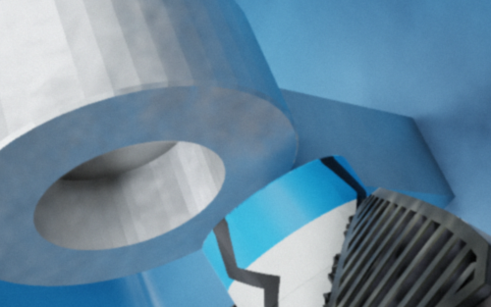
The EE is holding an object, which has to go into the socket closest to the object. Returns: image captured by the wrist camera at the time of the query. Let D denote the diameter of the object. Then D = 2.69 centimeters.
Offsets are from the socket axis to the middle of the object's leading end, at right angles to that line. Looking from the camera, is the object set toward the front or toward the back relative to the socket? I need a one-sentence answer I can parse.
It is set toward the front.
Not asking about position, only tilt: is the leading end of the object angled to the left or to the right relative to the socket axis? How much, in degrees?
Left, 12 degrees
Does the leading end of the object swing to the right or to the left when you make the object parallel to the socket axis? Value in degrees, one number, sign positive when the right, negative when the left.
12
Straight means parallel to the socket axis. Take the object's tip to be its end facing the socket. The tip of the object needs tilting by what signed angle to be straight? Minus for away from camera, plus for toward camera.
-11°
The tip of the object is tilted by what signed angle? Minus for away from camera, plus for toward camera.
+11°
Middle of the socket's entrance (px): [132, 199]
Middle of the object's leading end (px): [274, 205]
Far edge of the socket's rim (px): [153, 238]
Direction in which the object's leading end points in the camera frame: [-0.53, -0.80, 0.27]
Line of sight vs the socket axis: 61 degrees
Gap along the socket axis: 11.3 mm
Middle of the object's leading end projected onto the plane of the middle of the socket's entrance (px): [250, 148]
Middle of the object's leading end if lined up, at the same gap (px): [151, 258]
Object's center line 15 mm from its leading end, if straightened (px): [308, 288]
